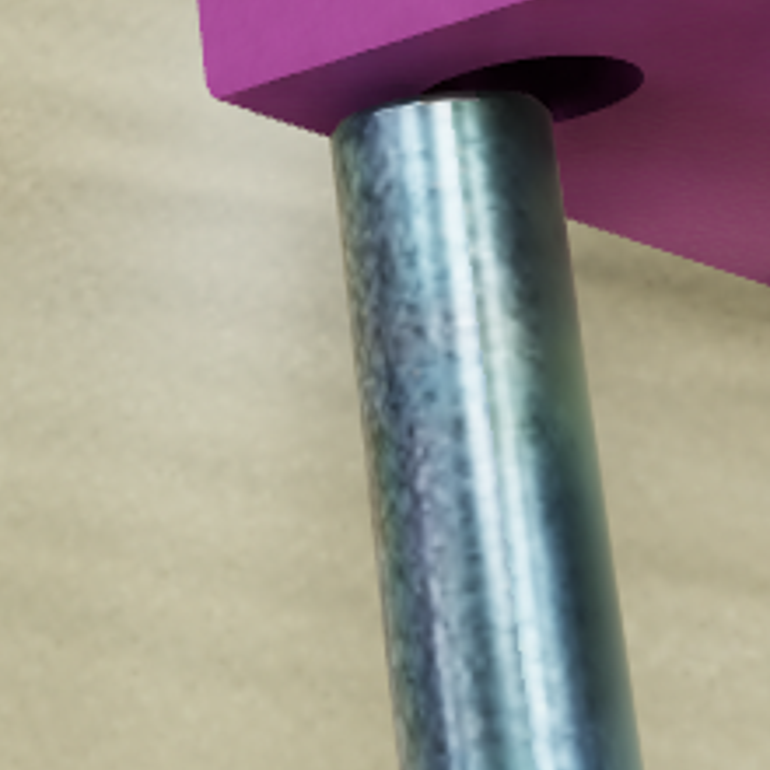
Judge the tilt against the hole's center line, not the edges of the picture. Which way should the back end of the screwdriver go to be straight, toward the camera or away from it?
Toward the camera, by 3.9°.

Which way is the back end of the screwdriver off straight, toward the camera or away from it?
Away from the camera, by 3.9°.

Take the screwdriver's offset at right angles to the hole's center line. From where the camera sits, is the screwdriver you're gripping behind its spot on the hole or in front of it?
In front

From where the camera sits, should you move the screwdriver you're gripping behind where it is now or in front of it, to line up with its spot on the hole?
Behind

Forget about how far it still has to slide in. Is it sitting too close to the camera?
Yes

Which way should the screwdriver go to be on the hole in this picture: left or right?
right
